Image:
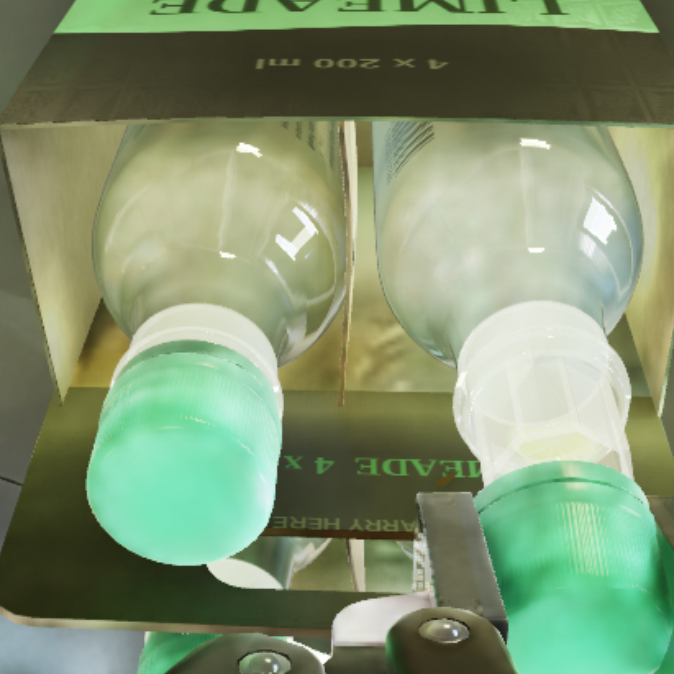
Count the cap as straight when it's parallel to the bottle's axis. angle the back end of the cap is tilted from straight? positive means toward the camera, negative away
-9°
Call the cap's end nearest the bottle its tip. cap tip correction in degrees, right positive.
-2
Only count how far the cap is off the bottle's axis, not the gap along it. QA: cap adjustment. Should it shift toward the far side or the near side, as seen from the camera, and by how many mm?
Near side, 4.6 mm
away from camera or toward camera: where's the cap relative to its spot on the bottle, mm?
away from camera, 4.6 mm
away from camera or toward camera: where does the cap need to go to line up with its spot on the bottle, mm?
toward camera, 4.6 mm
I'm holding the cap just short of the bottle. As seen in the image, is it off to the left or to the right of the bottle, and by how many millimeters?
To the left, 1.7 mm
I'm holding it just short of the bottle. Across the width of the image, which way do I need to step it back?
To the right.
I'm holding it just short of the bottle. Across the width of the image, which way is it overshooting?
To the left.
